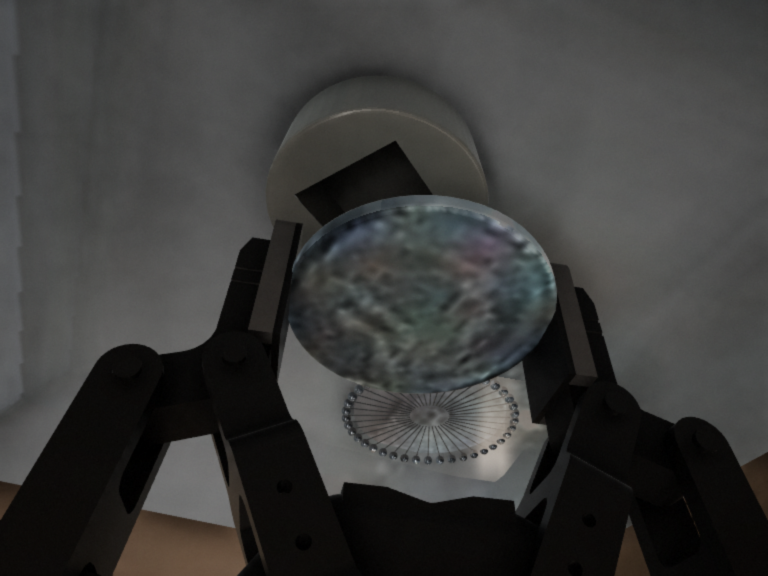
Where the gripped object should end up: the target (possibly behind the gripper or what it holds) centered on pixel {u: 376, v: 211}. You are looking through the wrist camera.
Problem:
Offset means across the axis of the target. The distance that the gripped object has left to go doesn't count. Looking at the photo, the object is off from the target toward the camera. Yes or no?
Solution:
No
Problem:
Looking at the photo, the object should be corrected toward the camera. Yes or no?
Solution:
Yes
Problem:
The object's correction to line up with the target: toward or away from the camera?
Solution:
Toward
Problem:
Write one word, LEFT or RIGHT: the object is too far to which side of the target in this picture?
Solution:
RIGHT
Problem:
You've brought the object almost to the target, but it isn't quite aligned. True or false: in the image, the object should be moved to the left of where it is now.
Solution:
True
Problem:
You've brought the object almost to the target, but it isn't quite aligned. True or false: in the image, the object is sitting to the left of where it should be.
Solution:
False
